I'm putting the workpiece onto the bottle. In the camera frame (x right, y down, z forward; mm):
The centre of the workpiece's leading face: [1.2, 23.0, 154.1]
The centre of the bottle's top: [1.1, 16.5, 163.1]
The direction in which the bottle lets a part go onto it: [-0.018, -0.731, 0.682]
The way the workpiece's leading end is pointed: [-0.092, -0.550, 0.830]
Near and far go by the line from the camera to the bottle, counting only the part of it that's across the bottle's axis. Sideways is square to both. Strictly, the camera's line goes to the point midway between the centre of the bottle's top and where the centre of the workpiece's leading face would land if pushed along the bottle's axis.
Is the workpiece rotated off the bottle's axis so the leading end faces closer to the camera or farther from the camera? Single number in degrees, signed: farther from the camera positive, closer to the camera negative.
+13
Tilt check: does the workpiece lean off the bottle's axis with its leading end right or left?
Left
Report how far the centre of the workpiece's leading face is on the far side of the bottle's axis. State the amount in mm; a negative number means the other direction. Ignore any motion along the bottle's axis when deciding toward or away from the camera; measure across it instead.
-2.2
